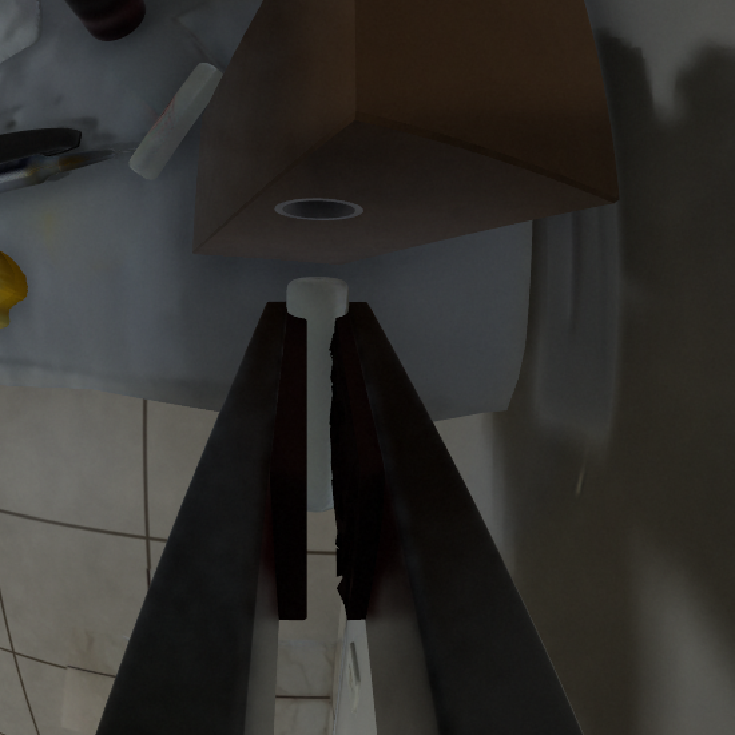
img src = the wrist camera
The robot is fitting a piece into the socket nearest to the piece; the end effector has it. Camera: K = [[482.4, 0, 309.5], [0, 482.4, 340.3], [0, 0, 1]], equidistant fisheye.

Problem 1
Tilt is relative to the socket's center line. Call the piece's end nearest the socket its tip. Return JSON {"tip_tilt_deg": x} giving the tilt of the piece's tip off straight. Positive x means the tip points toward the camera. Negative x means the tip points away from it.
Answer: {"tip_tilt_deg": 12}
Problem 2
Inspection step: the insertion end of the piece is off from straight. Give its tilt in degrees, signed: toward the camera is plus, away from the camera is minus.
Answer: 12°
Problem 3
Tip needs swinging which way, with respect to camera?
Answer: Away from the camera.
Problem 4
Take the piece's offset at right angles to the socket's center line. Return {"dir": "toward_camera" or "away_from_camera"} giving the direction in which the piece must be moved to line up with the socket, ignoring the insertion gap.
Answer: {"dir": "toward_camera"}
